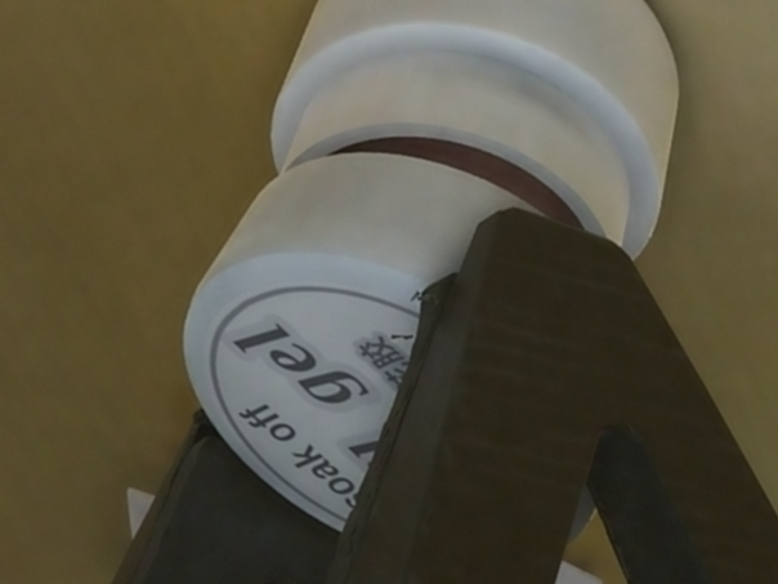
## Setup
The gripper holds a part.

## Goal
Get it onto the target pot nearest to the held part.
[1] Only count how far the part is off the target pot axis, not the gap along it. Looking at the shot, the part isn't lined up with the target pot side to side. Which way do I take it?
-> Left
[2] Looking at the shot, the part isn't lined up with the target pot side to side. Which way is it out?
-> Right
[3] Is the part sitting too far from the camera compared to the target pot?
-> No
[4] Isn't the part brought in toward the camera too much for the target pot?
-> Yes
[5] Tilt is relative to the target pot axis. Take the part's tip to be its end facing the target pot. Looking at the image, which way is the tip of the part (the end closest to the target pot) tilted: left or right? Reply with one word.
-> right
